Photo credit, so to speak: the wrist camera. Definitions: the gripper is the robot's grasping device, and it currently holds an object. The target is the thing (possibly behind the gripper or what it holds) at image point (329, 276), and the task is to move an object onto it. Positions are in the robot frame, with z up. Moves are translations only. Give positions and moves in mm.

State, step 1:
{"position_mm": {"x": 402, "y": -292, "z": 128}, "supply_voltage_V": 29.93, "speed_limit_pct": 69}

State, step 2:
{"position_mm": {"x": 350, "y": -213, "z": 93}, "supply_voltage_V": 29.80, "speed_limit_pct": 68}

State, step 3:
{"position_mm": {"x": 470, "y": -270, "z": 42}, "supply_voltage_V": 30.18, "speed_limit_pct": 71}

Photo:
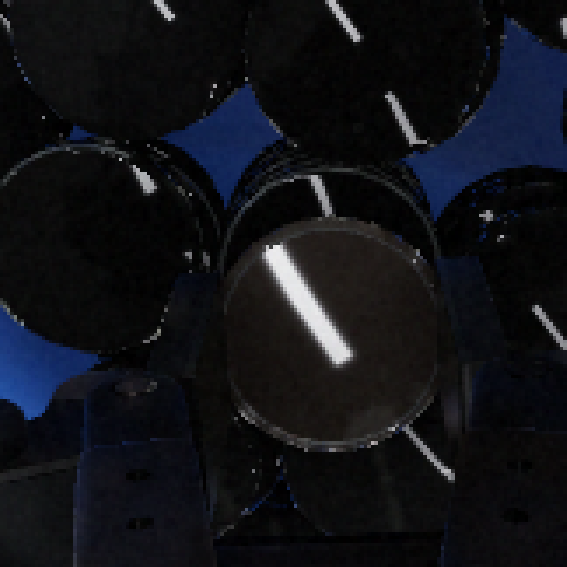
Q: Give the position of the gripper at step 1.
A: {"x": 402, "y": -292, "z": 128}

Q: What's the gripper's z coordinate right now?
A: 42
